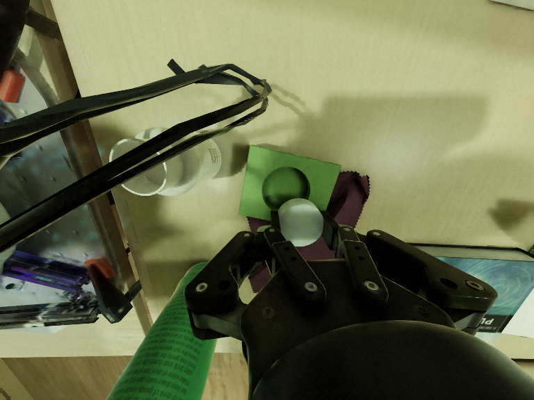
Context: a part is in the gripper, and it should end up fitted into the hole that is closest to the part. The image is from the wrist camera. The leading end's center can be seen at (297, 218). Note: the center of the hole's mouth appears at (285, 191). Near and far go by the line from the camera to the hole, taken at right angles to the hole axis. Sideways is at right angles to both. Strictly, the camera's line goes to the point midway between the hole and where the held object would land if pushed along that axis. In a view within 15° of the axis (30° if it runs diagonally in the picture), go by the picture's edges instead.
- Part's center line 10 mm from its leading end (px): (299, 222)
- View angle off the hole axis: 17°
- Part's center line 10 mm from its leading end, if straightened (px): (299, 222)
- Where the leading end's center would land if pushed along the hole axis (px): (297, 217)
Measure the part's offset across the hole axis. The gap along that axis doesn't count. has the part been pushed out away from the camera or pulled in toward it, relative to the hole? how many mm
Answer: pushed out away from the camera, 32 mm
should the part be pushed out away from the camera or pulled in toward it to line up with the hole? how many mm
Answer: pulled in toward the camera, 32 mm
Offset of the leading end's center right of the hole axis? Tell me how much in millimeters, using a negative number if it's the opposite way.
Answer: 2
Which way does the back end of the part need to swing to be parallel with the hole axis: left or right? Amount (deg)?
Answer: Left, 1°
